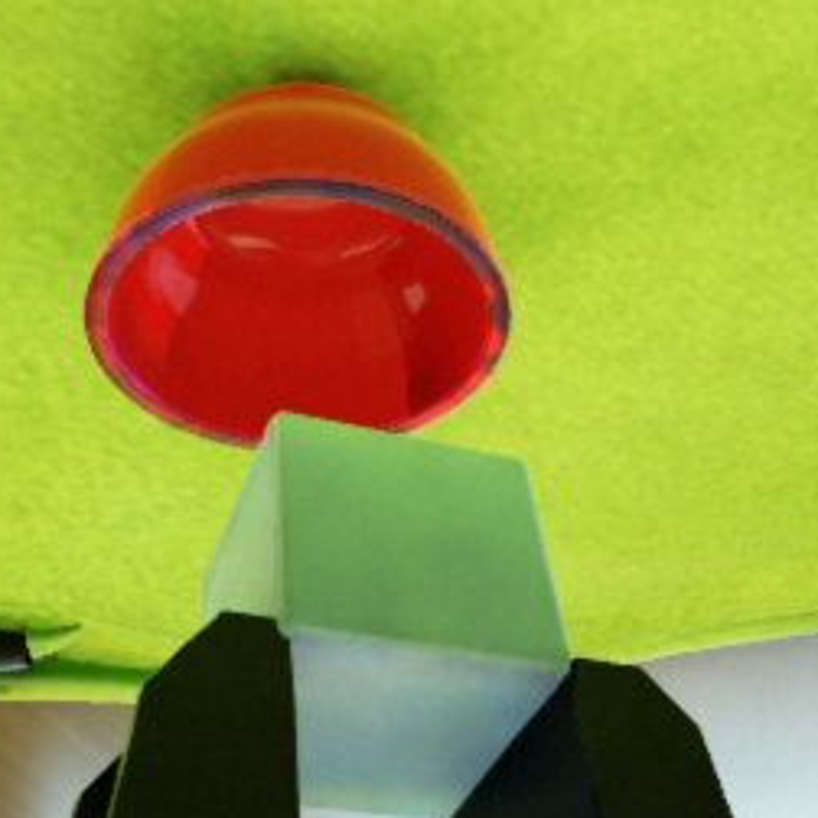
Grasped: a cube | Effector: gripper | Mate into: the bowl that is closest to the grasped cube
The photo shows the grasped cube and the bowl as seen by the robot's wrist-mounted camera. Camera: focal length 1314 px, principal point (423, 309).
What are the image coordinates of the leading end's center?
(360, 516)

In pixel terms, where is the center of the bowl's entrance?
(300, 334)

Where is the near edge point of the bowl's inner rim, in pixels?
(296, 198)

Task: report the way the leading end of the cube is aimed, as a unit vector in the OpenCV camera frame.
[-0.11, -0.64, 0.76]

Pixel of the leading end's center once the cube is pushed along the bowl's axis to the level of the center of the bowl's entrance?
(355, 289)

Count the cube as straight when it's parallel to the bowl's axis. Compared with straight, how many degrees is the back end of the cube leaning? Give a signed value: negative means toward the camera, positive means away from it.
-10°

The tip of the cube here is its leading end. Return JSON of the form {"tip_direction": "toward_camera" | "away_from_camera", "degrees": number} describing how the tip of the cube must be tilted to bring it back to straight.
{"tip_direction": "toward_camera", "degrees": 10}

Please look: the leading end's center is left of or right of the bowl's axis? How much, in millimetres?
6.0 mm right

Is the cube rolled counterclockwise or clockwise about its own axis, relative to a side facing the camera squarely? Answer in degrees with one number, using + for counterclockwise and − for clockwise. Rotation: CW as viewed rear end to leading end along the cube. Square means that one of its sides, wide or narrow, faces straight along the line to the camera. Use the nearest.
-24

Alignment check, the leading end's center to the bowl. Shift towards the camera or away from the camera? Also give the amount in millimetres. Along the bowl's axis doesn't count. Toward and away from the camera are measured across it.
7.6 mm away

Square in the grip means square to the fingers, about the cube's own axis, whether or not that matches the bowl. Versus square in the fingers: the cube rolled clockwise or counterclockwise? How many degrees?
1 deg counterclockwise

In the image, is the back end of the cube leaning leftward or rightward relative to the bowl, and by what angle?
Rightward, 3°

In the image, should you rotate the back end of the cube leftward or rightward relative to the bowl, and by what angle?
Leftward, 3°
